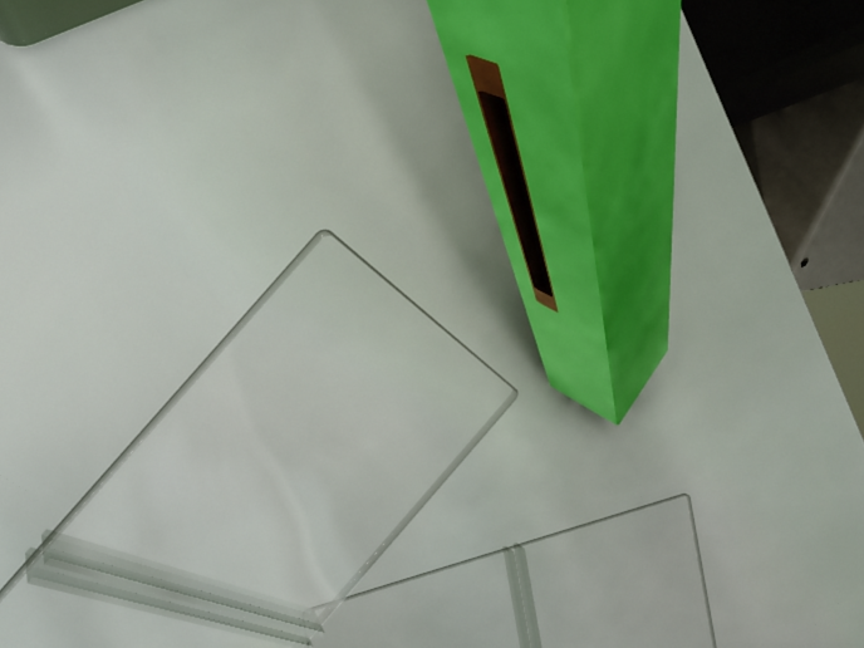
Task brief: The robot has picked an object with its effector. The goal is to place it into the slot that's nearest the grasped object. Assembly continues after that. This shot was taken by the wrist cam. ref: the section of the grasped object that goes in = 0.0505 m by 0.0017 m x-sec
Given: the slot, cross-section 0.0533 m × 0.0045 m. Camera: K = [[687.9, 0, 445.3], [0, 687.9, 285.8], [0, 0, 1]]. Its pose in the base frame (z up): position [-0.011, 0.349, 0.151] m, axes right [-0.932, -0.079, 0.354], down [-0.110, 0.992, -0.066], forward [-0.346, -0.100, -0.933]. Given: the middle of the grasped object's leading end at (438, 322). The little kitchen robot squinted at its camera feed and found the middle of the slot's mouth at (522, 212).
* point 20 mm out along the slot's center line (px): (450, 303)
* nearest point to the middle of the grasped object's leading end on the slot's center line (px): (432, 326)
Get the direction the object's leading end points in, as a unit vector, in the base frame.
[-0.54, -0.80, 0.25]
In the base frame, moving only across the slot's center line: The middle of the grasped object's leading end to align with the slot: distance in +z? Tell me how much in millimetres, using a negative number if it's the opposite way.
-4.7
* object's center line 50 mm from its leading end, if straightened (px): (205, 618)
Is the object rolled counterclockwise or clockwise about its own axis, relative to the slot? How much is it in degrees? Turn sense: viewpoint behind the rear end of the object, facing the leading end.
counterclockwise, 18 degrees
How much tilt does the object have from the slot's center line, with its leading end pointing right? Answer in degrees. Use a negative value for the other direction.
3
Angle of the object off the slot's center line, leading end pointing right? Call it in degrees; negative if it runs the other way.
3
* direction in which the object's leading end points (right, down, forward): [0.66, -0.75, 0.03]
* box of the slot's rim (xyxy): [478, 90, 552, 297]
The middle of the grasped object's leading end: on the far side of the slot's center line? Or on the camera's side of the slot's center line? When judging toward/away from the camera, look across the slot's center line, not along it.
camera's side
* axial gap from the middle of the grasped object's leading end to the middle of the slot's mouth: 24.8 mm
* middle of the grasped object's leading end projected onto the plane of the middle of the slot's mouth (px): (531, 203)
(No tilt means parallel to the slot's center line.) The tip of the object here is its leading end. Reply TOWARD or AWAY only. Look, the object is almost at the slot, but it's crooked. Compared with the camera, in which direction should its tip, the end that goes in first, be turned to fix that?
AWAY
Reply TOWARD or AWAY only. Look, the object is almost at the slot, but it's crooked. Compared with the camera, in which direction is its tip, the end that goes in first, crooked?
TOWARD
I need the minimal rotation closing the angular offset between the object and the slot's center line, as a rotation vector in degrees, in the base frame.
[12, -8, -1]
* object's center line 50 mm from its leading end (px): (214, 578)
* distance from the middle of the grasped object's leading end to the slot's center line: 4.8 mm
